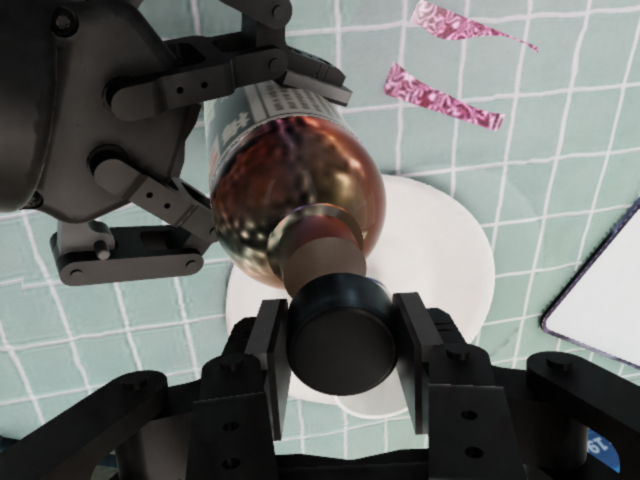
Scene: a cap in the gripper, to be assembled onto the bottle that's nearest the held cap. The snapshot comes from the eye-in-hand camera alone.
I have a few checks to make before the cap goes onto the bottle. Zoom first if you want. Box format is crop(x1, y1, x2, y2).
crop(250, 160, 450, 360)
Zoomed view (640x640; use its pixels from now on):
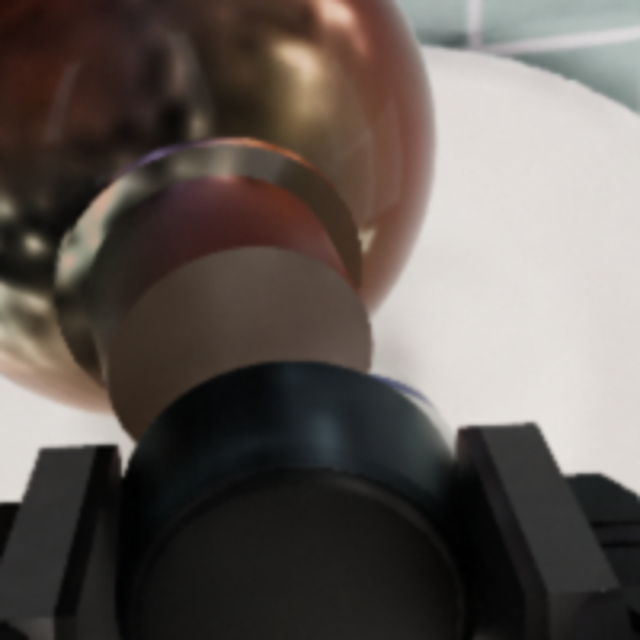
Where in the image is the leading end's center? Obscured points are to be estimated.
[290, 507]
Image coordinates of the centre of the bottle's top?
[241, 365]
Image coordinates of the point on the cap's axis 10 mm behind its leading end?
[295, 574]
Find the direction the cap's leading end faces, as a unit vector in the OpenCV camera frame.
[-0.01, -0.43, 0.90]
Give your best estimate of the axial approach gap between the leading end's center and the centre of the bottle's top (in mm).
10.1
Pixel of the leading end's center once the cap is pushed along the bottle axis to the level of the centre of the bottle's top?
[265, 442]
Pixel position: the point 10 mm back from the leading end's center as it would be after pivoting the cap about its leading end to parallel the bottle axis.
[317, 579]
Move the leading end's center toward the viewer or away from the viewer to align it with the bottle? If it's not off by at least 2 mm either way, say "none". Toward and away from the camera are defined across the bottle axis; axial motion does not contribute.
toward
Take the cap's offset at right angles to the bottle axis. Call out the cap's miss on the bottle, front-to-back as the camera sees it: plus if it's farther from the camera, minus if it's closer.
+9.3 mm
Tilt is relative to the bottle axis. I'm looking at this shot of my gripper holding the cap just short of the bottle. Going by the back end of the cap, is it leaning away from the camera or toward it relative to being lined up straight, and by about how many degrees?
Toward the camera, 7°
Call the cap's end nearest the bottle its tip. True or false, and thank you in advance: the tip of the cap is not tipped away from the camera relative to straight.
False
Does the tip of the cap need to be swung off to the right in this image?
No.
